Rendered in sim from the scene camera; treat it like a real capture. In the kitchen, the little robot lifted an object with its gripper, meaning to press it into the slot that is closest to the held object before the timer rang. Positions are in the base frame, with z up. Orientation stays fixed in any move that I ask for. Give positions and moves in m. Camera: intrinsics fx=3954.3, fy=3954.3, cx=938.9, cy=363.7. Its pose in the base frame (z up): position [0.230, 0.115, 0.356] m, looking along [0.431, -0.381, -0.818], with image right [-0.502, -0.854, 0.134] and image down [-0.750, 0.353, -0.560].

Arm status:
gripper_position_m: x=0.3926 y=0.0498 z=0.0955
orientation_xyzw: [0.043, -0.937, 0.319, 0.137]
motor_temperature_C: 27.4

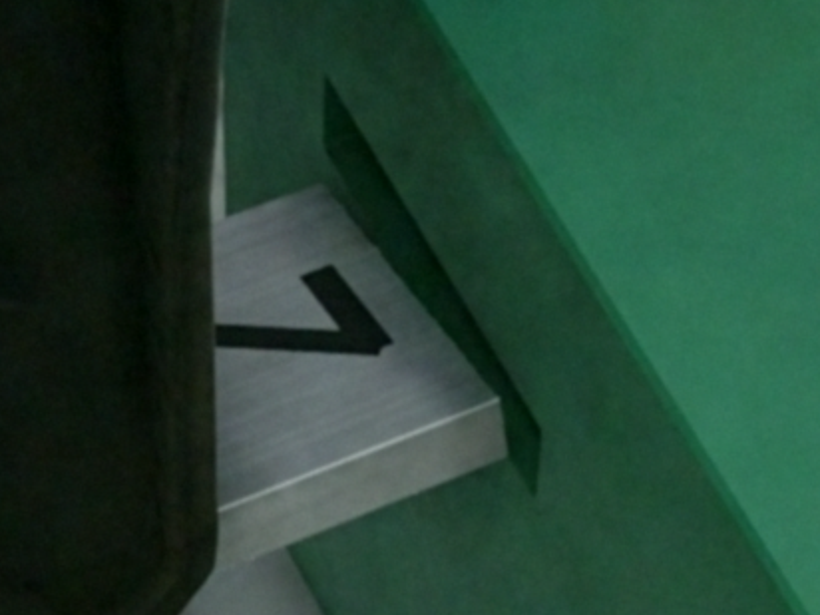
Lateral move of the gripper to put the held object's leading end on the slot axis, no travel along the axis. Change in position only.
x=-0.0012 y=0.0000 z=0.0057
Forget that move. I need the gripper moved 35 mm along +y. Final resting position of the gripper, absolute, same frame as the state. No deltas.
x=0.3926 y=0.0848 z=0.0955
